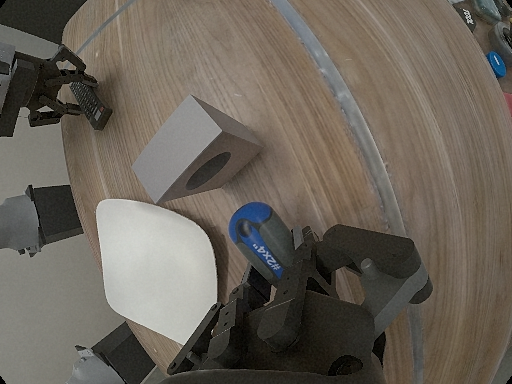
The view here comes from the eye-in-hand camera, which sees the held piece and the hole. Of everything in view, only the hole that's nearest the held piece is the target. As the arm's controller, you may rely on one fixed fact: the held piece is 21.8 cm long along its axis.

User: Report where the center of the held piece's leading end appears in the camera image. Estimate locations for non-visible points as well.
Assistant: (239, 208)
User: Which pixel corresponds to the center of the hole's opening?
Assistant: (208, 171)
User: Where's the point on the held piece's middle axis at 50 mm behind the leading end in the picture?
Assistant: (282, 262)
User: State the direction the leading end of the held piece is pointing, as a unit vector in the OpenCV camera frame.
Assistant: [-0.62, -0.77, 0.11]
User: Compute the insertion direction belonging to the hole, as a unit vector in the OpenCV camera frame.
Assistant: [-0.64, -0.76, 0.07]
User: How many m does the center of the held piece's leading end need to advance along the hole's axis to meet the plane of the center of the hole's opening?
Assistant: 0.036 m
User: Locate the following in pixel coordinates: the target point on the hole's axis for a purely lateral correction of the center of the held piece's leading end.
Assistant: (238, 209)
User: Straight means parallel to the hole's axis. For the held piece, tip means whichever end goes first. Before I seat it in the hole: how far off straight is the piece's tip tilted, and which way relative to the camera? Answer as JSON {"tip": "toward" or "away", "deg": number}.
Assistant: {"tip": "away", "deg": 2}
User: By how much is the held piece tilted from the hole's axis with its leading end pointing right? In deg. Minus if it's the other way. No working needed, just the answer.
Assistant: 1
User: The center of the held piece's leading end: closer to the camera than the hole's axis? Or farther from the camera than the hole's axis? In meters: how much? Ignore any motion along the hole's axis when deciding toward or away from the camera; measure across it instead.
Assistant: Can't tell exactly from this view: probably between 0.009 m closer and 0.003 m farther. I'd look again from closer, or from another side.
